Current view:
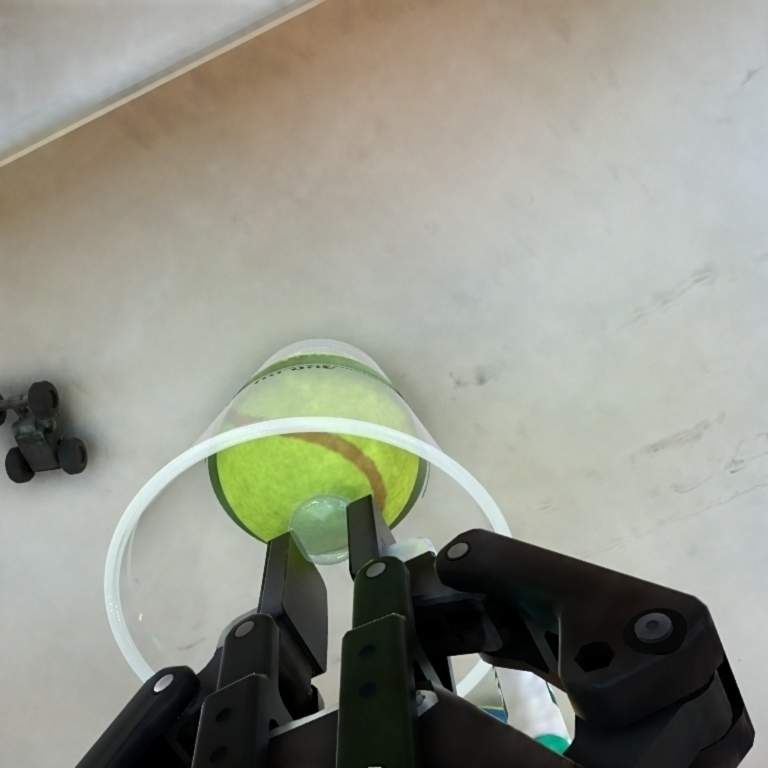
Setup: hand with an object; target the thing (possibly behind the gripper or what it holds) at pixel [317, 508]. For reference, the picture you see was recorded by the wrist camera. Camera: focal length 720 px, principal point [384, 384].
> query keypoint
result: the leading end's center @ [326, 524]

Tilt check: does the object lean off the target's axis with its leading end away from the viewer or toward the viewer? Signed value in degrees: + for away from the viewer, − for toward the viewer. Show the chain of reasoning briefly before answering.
If it were straight, the object would be seen about 34° from end-on
It's seen about 27° from end-on
Its rear end leans 34 - 27 = 7° toward the viewer, so its leading end points away from the viewer
Answer: 7
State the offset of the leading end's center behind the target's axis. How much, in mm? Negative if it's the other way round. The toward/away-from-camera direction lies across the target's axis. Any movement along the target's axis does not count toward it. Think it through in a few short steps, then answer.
Leading end at [326, 524], target at [317, 508]
Gap along the axis ≈ 5.7 mm
Pushed straight on, it lands at [326, 513]
Its miss has a component of 5.0 px away from the viewer
Scale that way ≈ 3.0 px/mm
Offset = 5.0 / 3.0 = 1.7 mm
Answer: 1.7
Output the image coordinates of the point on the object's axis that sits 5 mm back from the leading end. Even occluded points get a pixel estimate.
[326, 533]
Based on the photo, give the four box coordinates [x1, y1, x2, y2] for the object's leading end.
[290, 491, 362, 556]
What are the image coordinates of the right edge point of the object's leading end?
[362, 524]
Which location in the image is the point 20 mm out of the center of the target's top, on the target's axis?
[316, 551]
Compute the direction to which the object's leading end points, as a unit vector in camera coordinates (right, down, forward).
[-0.07, -0.28, 0.96]
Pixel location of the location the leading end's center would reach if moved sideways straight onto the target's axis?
[317, 519]
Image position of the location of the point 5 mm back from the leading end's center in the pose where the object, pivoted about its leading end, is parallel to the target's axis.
[326, 535]
